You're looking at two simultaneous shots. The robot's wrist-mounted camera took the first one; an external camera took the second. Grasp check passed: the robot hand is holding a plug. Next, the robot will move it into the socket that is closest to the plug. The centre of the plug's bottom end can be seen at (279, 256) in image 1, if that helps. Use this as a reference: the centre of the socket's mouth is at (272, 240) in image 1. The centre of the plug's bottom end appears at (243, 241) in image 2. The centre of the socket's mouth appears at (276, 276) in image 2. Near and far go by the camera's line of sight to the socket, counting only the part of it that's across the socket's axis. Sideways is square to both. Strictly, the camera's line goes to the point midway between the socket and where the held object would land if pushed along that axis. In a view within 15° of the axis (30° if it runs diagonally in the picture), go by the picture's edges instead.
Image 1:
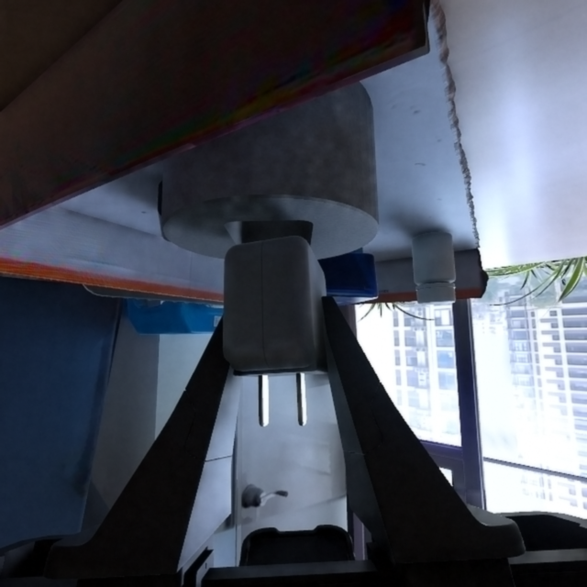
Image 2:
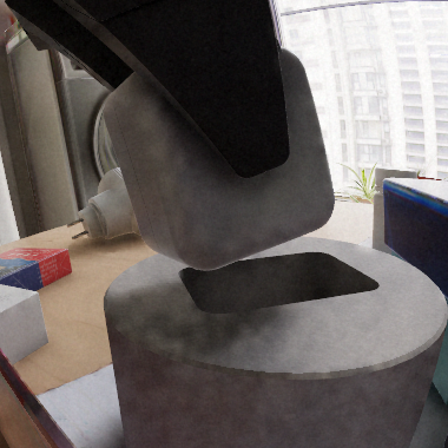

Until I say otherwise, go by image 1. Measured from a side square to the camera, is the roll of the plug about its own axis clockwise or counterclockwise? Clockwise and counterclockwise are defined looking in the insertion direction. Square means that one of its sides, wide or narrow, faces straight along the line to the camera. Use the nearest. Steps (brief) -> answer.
Across its leading end, its midline runs from (247, 261) to (313, 251)
Square to the camera, that would run from (245, 257) to (314, 255)
So it's rolled about 16° counterclockwise
So: counterclockwise
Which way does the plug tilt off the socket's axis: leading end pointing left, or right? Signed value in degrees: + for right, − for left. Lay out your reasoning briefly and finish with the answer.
Leading end at (279, 256)
50 mm back along its center line: (284, 397)
If it were straight, that would be at (281, 394)
The difference has a component of 3.0 px right
At about 2.93 px/mm, that's 3.0 / 2.93 = 1.0 mm
Its back end leans asin(1.0 / 50) = 1° that way, so its leading end points left
So: -1
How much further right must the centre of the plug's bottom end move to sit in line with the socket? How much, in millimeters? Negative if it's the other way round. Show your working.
Leading end at (279, 256), socket at (272, 240)
Gap along the axis ≈ 8.4 mm
Pushed straight in, it lands at (279, 234)
Its miss has a component of 7.0 px right
Scale that way ≈ 2.59 px/mm
Offset = 7.0 / 2.59 = 2.7 mm
So: -2.7
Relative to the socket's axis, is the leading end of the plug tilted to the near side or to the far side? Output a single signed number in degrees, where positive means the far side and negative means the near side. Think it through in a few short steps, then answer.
Leading end at (279, 256)
50 mm back along its center line: (284, 397)
If it were straight, that would be at (281, 394)
The difference has a component of 4.0 px to the near side
At about 0.53 px/mm, that's 4.0 / 0.53 = 7.5 mm
Its back end leans asin(7.5 / 50) = 9° that way, so its leading end points to the far side
So: +9
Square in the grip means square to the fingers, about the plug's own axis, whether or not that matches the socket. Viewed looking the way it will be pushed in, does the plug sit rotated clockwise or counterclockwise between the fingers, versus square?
counterclockwise
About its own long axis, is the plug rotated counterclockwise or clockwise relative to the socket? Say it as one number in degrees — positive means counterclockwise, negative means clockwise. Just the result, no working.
+14
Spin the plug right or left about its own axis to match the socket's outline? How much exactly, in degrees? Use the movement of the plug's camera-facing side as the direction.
right, 14 degrees
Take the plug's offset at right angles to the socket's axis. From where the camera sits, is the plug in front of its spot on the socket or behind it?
in front
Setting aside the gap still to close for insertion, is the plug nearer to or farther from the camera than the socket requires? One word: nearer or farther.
nearer
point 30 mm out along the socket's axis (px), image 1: (273, 315)
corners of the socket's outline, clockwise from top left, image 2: (174, 268), (322, 250), (387, 288), (202, 316)
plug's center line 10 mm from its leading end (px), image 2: (234, 199)
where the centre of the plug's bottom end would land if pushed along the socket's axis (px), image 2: (244, 276)
